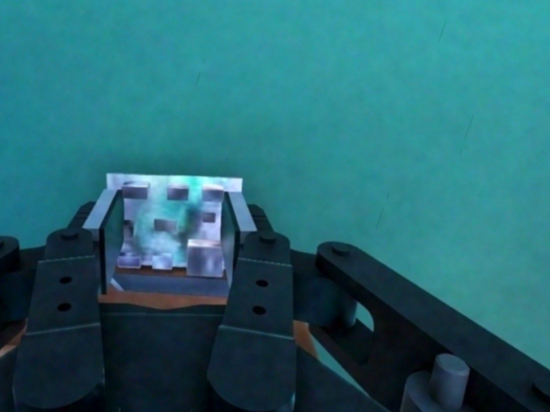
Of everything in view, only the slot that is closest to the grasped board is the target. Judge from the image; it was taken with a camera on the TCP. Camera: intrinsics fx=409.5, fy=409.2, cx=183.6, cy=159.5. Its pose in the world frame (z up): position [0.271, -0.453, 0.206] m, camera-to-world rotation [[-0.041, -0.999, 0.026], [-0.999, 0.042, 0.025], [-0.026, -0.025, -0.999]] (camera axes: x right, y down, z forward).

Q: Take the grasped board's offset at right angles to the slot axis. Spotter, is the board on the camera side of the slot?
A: No
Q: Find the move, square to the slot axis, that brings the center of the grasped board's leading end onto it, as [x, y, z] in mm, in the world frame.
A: [-2.3, -3.9, 7.4]
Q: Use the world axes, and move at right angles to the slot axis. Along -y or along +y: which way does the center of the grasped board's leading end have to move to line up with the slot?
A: -y
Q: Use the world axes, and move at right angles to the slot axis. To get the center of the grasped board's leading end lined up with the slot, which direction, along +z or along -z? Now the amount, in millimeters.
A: 7 mm +z
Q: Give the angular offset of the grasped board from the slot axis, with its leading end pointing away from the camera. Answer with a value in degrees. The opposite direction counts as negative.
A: 0.1
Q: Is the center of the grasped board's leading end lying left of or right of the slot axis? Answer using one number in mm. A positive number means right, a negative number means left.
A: -4
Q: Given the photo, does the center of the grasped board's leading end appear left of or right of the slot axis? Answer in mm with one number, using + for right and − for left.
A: -4
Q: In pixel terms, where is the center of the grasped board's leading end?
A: (172, 270)
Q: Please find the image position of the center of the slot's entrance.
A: (181, 285)
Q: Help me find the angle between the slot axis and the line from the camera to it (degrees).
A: 59.4
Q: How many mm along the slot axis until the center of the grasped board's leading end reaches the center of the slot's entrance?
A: 2 mm
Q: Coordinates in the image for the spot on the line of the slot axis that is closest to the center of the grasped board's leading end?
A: (181, 281)
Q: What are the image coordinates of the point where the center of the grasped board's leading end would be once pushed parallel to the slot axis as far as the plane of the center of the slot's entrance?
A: (172, 274)
